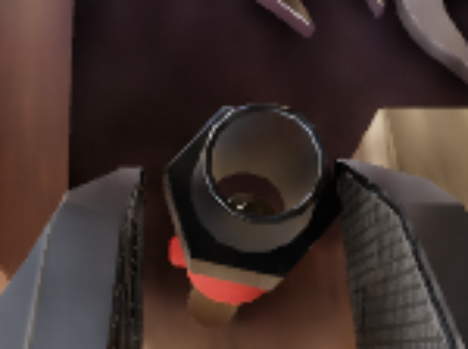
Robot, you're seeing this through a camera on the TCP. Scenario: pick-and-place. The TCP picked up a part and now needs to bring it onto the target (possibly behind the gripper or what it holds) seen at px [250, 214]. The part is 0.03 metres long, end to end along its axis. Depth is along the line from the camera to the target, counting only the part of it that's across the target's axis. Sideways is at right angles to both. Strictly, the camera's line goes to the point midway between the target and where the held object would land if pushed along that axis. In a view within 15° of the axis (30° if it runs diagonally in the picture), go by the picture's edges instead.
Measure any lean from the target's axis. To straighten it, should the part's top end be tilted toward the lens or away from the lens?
Away from the lens, 13 degrees.
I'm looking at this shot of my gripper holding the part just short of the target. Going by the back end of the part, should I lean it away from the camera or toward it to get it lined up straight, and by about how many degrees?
Away from the camera, 13°
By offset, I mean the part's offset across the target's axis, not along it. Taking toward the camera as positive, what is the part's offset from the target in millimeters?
5.2 mm
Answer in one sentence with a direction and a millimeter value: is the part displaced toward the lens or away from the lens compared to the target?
It is displaced 5.2 mm toward the lens.
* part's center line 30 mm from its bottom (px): (265, 161)
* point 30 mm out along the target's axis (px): (287, 124)
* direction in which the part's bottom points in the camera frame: [0.05, 0.32, 0.95]
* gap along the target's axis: 10.3 mm
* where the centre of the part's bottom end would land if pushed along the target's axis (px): (234, 238)
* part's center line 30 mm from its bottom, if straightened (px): (284, 112)
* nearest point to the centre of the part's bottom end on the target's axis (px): (261, 187)
